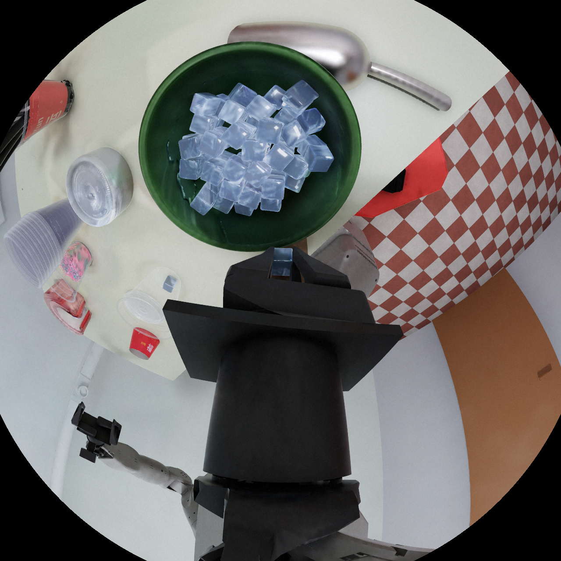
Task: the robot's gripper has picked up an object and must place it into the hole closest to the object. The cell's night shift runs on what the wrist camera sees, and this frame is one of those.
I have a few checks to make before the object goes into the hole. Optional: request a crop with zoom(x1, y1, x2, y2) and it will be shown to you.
zoom(230, 230, 330, 330)
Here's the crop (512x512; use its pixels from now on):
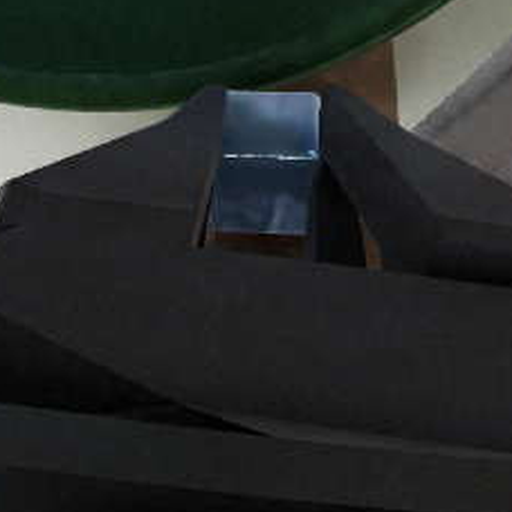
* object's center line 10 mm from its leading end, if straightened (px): [268, 154]
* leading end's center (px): [266, 199]
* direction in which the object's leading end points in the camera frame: [0.00, 0.66, 0.75]
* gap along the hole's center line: 2.0 mm
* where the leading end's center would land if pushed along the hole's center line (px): [266, 208]
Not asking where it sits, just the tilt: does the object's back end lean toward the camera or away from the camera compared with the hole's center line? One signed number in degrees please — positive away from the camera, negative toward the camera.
-4
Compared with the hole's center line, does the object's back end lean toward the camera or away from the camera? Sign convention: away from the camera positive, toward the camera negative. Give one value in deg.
-4
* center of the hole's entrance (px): [266, 207]
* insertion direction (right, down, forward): [-0.03, 0.72, 0.70]
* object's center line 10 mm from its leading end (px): [266, 157]
